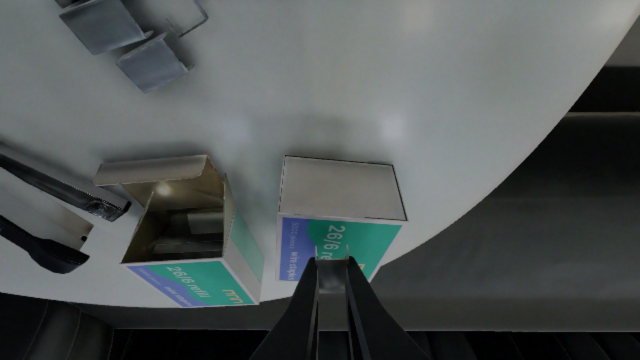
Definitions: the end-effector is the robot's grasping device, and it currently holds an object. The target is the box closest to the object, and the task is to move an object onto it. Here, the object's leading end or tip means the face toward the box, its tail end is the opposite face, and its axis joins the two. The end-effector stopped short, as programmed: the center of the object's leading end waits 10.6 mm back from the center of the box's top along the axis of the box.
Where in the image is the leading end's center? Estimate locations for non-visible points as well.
[331, 264]
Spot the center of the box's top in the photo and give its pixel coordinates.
[331, 256]
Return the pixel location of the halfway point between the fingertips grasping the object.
[331, 267]
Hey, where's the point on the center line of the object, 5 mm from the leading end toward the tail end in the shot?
[332, 275]
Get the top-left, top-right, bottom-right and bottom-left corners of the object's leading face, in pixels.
[315, 245], [347, 244], [345, 279], [317, 280]
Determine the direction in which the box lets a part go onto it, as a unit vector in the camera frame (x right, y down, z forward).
[-0.01, -0.74, 0.67]
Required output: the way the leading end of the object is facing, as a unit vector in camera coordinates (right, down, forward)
[-0.01, -0.72, 0.70]
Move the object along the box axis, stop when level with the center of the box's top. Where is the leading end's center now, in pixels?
[330, 241]
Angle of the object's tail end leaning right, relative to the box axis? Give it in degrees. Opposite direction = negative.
0
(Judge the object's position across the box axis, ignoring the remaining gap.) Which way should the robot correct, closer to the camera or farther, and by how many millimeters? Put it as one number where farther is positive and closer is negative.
+14.4 mm
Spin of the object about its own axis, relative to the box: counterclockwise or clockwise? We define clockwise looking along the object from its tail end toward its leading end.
counterclockwise
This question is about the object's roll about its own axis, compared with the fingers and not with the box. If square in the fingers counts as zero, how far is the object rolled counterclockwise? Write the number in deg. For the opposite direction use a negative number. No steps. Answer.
0
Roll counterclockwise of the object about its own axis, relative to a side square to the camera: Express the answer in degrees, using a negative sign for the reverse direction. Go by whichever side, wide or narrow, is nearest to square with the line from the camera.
-1
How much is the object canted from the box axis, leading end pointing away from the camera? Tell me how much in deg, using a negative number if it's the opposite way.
2
